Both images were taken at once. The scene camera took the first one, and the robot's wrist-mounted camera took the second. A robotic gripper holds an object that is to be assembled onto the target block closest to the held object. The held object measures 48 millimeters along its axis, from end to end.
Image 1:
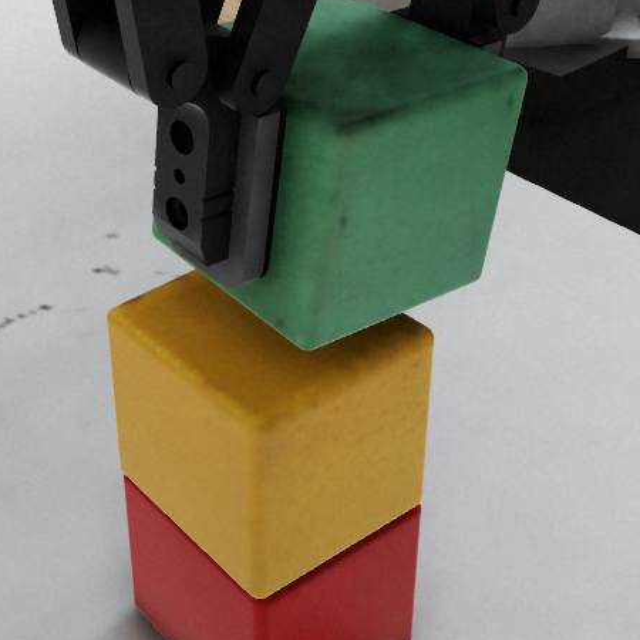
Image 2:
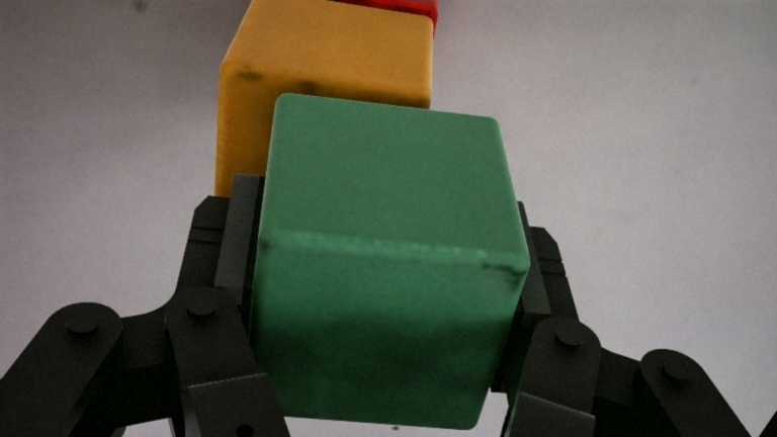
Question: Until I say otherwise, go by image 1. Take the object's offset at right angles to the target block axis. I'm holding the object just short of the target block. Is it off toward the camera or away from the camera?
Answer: It's off away from the camera.
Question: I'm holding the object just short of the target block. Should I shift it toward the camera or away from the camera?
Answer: I should shift it toward the camera.
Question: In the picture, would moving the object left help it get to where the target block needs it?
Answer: Yes
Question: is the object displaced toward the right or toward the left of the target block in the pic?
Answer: toward the right
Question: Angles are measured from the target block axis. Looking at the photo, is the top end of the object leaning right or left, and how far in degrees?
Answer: Right, 6.2°
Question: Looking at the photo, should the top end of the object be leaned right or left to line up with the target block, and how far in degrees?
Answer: Left, 6.2°
